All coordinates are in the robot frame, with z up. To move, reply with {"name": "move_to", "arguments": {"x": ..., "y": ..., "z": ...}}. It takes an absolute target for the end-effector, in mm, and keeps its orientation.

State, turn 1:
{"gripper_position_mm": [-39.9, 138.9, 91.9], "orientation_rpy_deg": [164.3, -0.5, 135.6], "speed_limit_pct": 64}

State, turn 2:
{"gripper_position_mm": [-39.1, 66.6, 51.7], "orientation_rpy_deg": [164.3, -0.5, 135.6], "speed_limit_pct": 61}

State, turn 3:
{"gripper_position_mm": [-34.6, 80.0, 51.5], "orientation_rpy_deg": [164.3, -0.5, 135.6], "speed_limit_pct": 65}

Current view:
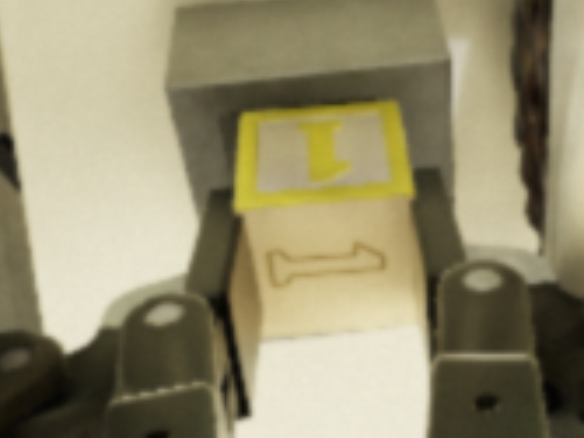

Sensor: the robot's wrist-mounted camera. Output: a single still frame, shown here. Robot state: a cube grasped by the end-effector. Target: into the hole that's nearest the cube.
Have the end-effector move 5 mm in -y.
{"name": "move_to", "arguments": {"x": -34.6, "y": 75.0, "z": 51.5}}
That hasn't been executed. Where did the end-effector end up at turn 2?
[-39.1, 66.6, 51.7]
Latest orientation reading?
[164.3, -0.5, 135.6]
